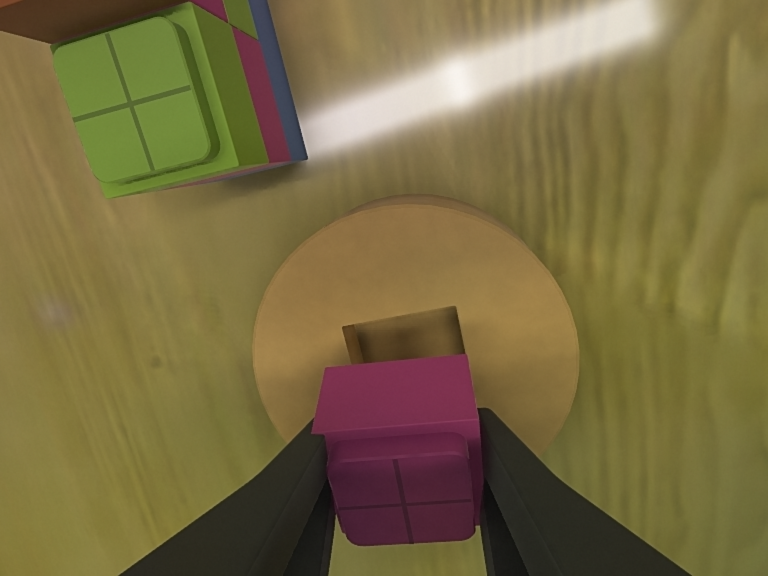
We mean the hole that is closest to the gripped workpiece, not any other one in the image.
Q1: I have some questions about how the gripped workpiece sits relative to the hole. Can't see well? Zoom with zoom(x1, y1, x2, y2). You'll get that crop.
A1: zoom(270, 230, 580, 540)
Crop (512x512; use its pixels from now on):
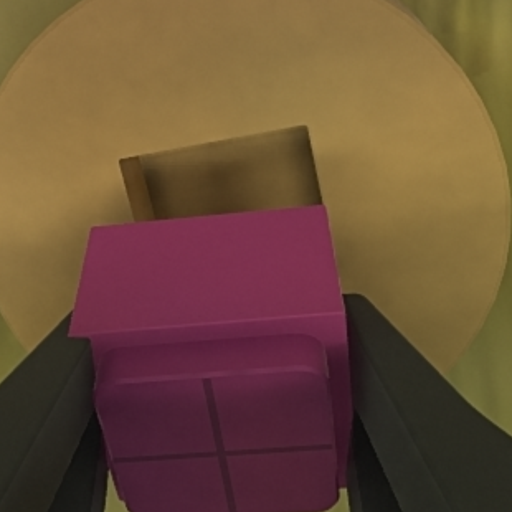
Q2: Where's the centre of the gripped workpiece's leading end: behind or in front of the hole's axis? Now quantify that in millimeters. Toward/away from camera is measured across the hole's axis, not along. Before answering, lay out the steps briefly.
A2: Leading end at (221, 302), hole at (231, 229)
Gap along the axis ≈ 25.1 mm
Pushed straight in, it lands at (231, 227)
Its miss has a component of 2.2 px toward the viewer
Scale that way ≈ 5.32 px/mm
Offset = 2.2 / 5.32 = 0.4 mm
Final answer: 0.4 mm in front
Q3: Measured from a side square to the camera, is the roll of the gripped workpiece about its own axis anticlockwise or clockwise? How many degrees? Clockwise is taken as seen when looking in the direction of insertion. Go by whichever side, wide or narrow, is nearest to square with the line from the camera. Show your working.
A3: Across its leading end, its midline runs from (112, 311) to (333, 293)
Square to the camera, that would run from (110, 301) to (333, 303)
So it's rolled about 7° anticlockwise
Final answer: 7 deg anticlockwise
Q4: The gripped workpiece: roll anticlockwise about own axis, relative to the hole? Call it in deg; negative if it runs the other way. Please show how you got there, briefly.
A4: Across its leading end, its midline runs from (112, 311) to (333, 293)
Matched to the hole, that would run from (114, 319) to (332, 285)
So it's rolled about 6° clockwise
Final answer: -6
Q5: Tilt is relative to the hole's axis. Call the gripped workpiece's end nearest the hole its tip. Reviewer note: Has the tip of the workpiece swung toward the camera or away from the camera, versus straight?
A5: The tip has swung 14° toward the camera.
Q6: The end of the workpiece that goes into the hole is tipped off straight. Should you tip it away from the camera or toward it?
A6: away
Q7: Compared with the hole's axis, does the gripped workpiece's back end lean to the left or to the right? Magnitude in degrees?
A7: 6 deg right
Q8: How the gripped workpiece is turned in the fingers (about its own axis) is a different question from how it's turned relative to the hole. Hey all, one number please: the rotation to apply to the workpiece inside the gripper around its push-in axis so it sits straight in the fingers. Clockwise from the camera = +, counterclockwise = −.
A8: 7°
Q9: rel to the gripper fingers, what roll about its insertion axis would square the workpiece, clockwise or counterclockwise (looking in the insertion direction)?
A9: clockwise
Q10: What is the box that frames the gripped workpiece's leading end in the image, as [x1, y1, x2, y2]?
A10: [89, 204, 339, 386]
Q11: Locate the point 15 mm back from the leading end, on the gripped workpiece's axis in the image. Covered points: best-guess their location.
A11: (221, 388)
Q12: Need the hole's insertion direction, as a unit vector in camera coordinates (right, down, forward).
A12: [0.11, -0.27, 0.96]
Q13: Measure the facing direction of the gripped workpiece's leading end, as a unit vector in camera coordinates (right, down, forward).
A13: [0.03, -0.51, 0.86]
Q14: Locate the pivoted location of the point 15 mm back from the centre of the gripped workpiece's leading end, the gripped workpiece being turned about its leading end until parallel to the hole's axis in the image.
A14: (213, 364)
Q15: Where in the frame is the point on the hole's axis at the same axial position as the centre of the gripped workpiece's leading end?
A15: (221, 305)
